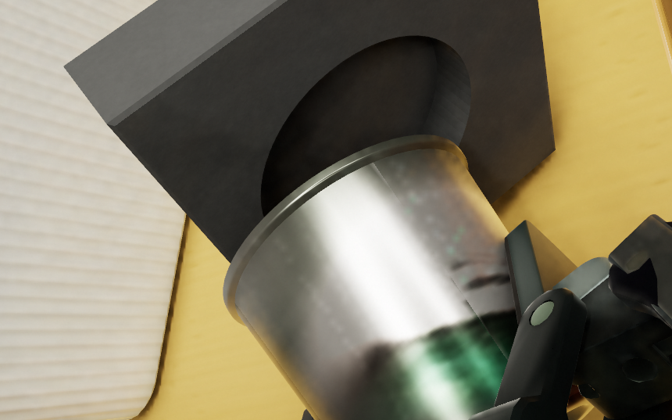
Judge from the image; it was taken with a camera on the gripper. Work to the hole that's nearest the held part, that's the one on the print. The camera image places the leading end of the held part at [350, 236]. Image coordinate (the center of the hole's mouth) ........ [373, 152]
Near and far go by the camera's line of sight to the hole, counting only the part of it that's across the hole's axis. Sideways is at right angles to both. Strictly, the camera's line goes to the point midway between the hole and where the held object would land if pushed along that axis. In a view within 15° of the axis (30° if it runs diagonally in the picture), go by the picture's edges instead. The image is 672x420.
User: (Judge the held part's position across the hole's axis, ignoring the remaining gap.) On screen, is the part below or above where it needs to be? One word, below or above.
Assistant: below
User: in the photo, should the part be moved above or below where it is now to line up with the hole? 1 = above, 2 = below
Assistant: 1
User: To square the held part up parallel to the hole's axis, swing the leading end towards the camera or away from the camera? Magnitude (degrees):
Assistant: 8° away
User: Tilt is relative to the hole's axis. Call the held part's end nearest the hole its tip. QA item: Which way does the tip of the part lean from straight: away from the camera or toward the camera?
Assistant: The tip leans 8° toward the camera.
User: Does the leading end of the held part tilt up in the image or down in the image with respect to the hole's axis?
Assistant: up
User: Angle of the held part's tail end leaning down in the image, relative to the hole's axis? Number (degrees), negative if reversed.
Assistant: 8
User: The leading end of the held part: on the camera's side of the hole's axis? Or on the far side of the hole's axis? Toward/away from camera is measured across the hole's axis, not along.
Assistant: camera's side
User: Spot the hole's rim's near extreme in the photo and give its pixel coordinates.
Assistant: [314, 85]
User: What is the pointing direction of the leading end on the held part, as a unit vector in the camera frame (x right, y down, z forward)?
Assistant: [-0.54, -0.71, 0.44]
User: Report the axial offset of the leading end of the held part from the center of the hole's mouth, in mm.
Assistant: 19
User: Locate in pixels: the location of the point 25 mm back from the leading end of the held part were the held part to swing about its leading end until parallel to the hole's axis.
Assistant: [413, 302]
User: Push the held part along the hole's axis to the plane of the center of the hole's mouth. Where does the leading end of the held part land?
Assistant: [309, 192]
